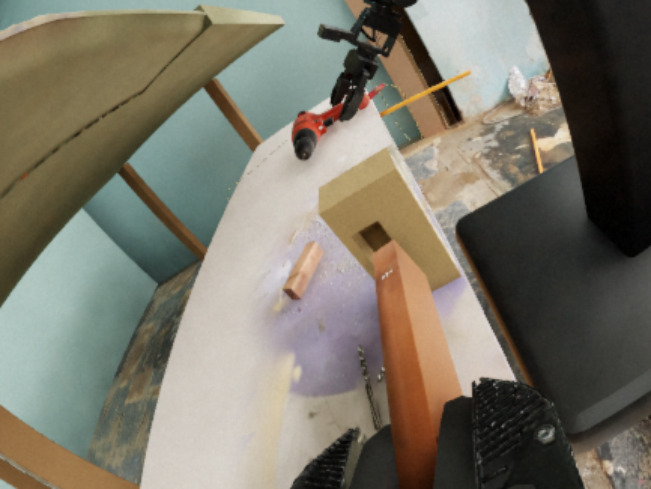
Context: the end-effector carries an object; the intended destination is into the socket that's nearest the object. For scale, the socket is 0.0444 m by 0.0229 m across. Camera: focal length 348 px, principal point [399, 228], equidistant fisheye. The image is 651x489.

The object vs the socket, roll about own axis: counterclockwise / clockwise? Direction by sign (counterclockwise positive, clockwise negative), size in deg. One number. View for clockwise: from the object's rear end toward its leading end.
6.9

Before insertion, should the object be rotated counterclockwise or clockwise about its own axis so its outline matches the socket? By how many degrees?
6.9 degrees clockwise

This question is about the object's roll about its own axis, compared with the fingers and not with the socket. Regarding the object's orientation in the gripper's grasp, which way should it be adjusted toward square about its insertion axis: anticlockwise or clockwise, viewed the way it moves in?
Clockwise

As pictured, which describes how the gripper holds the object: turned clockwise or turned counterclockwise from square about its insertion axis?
It's held turned counterclockwise from square.

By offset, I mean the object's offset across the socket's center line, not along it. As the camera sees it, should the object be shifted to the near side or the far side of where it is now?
the near side

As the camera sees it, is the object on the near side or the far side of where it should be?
the far side

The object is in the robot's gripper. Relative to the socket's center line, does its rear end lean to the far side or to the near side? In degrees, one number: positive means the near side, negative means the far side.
7.2

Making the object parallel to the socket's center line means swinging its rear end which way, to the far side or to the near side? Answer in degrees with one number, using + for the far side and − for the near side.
7.2

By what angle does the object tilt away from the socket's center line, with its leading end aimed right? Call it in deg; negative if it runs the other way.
2.7

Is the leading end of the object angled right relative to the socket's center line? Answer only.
Yes

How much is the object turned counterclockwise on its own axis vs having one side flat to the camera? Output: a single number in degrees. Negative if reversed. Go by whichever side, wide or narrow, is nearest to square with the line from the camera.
26.3

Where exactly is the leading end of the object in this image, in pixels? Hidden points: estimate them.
[400, 265]

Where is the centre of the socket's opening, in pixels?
[379, 249]

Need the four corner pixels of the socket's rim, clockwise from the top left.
[350, 236], [377, 220], [406, 260], [381, 274]

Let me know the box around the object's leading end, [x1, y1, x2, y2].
[371, 239, 426, 290]

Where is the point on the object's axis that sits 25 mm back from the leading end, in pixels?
[404, 287]

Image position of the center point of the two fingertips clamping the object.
[426, 419]

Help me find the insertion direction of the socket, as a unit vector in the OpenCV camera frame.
[-0.19, -0.54, 0.82]

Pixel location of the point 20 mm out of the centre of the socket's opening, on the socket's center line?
[383, 266]

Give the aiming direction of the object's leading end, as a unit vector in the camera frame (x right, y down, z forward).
[-0.11, -0.45, 0.89]

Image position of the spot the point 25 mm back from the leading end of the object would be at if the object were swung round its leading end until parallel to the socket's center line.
[407, 290]

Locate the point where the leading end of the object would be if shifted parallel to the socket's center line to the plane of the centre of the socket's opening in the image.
[394, 248]
